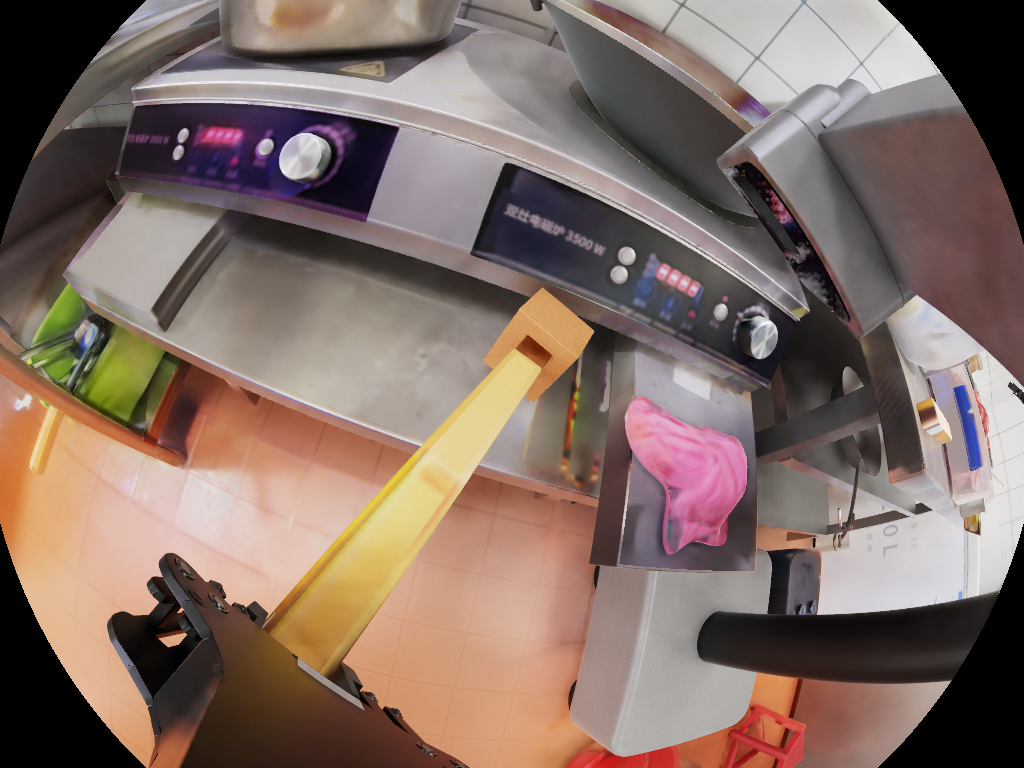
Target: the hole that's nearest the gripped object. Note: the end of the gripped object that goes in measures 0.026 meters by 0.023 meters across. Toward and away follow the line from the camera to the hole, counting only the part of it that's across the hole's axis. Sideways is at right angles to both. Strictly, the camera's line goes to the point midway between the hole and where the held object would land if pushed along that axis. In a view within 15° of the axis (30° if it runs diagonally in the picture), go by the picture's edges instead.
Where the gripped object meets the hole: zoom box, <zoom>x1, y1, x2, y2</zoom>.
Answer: <zoom>440, 300, 590, 450</zoom>
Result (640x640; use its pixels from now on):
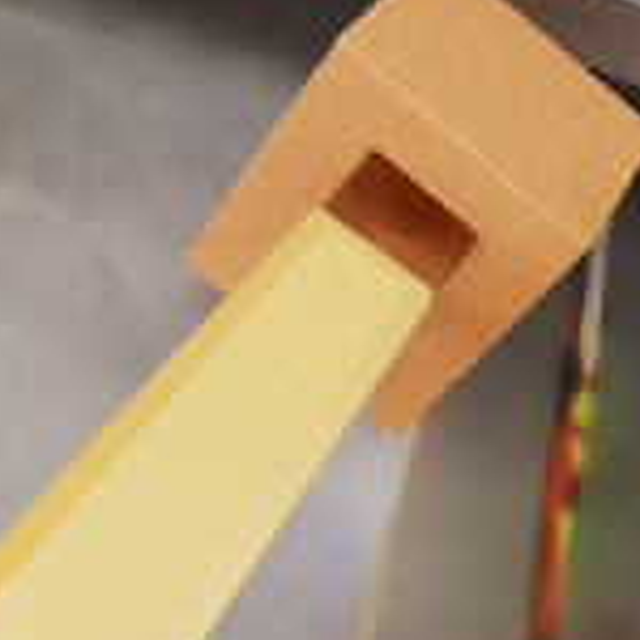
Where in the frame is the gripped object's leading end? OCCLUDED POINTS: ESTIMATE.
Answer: (346, 289)
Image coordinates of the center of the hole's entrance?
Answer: (395, 235)
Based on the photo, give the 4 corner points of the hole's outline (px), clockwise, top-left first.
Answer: (370, 143), (491, 245), (419, 321), (305, 225)
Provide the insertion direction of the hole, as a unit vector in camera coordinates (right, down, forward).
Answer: [0.45, -0.56, 0.70]
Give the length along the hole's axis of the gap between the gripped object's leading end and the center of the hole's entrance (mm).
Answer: 21 mm
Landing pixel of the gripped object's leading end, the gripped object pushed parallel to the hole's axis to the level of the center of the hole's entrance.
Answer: (397, 227)
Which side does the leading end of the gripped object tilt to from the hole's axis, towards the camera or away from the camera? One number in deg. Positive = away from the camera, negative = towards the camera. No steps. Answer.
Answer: 4.5
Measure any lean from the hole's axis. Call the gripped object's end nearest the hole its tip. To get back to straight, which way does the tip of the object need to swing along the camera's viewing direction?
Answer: Toward the camera
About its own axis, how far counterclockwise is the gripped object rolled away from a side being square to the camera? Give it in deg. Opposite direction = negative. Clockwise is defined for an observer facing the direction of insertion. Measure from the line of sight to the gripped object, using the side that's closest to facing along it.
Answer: 3.3
